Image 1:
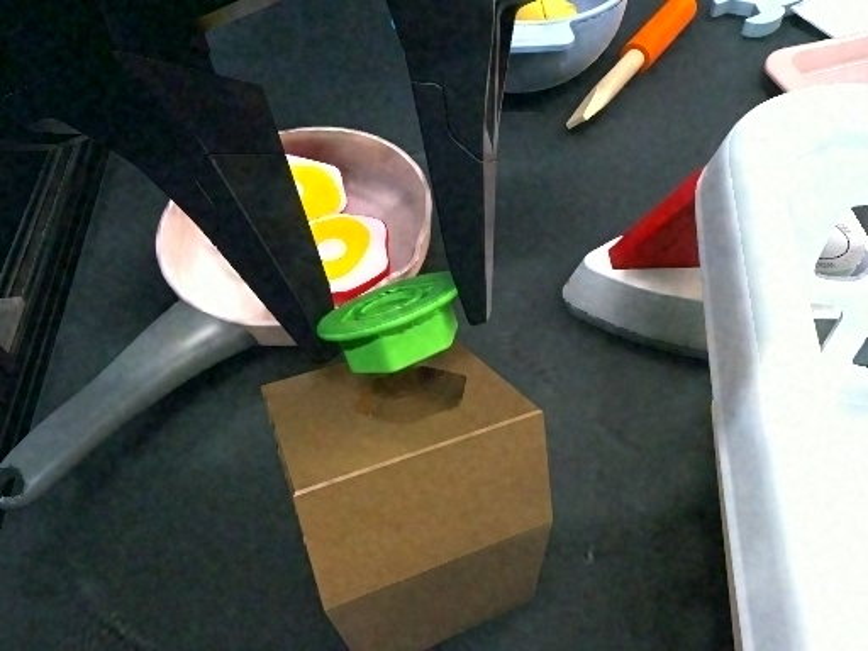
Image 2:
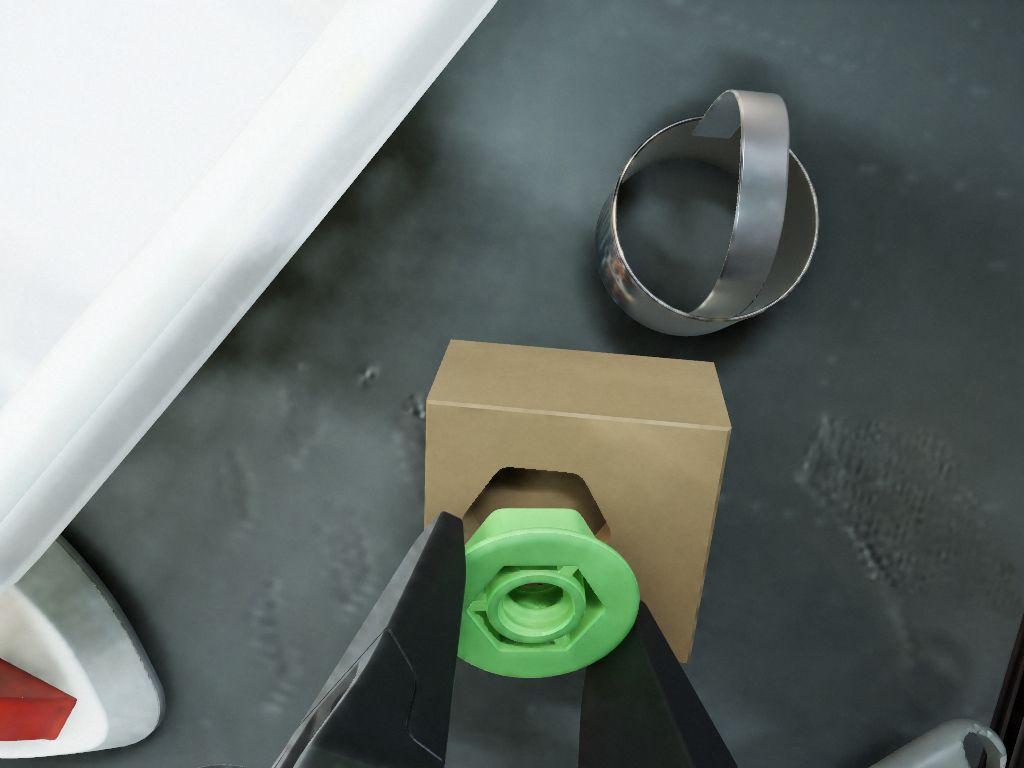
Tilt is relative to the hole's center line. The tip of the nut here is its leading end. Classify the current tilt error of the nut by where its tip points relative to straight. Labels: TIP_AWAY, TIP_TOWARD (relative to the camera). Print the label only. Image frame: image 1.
TIP_TOWARD
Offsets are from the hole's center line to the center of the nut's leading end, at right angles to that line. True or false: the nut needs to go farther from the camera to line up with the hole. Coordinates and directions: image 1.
True
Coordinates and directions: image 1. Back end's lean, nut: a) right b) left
b
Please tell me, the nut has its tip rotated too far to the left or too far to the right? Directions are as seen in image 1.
Too far to the right.
